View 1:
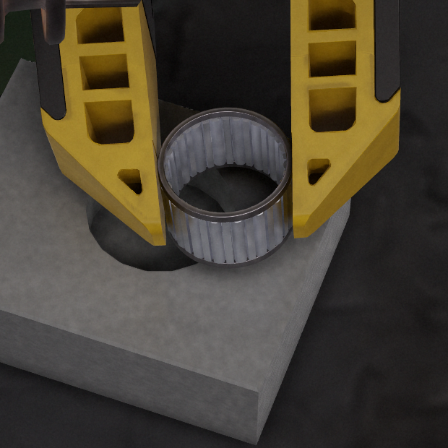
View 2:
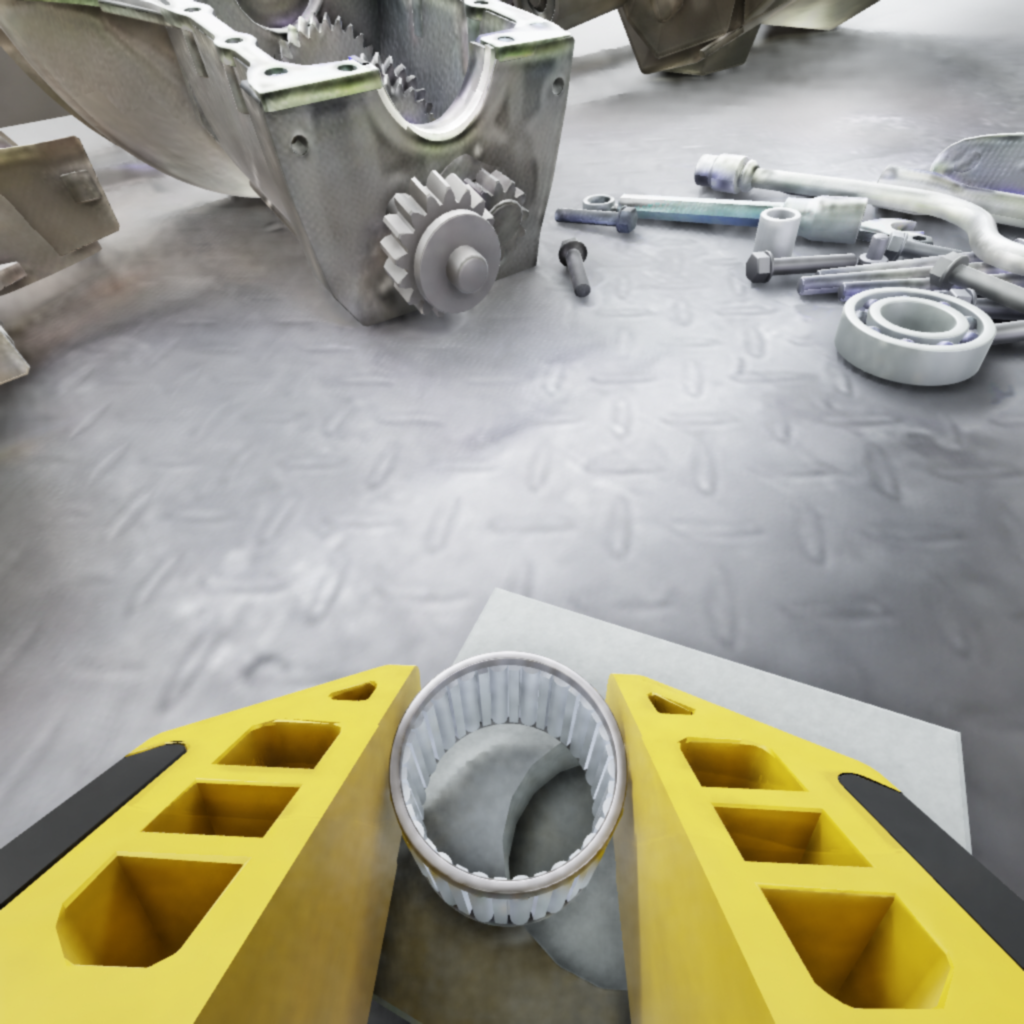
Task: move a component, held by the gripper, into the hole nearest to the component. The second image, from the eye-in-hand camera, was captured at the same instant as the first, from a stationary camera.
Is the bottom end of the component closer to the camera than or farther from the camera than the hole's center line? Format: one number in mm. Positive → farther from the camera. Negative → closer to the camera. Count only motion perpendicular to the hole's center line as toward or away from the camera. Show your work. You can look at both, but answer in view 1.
View 1: lower end at (230, 214), hole at (160, 209)
View 2: lower end at (508, 809), hole at (616, 844)
Let g be the gap along the axis, d the offset away from view 1's camera, and s the offset to the right in view 1
s ≈ 17.2 mm
In view 1 it looks -1.8 mm out along the axis: 0.56 g + 0.83 d - 0.02 s = -1.8
In view 2 it looks -0.5 mm out along the axis: 0.27 g - 0.93 d - 0.27 s = -0.5
Solving: g = 2.8 mm, d = -3.6 mm
Answer: -3.6

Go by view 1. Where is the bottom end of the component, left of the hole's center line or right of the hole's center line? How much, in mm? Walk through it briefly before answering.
Lower end at (230, 214), hole at (160, 209)
Gap along the axis ≈ 2.9 mm
Pushed straight in, it lands at (230, 221)
Its miss has a component of 70.5 px right
Scale that way ≈ 4.09 px/mm
Offset = 70.5 / 4.09 = 17.2 mm
Answer: right, 17.2 mm

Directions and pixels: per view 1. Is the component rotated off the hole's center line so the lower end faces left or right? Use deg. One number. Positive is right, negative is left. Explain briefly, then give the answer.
Lower end at (230, 214)
20 mm back along its center line: (225, 167)
If it were straight, that would be at (231, 167)
The difference has a component of 6.0 px left
At about 4.23 px/mm, that's 6.0 / 4.23 = 1.4 mm
Its tail end leans asin(1.4 / 20) = 4° that way, so its lower end points right
Answer: 4

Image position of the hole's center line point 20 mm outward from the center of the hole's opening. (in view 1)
(159, 161)

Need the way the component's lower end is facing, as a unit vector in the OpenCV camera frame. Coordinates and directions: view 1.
[0.07, 0.56, 0.83]

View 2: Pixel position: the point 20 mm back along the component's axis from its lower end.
(508, 761)

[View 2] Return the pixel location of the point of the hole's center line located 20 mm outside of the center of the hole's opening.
(624, 800)

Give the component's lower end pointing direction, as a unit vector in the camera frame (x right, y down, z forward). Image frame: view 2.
[0.00, 0.70, 0.72]

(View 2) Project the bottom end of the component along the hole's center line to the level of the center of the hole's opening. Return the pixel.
(509, 815)
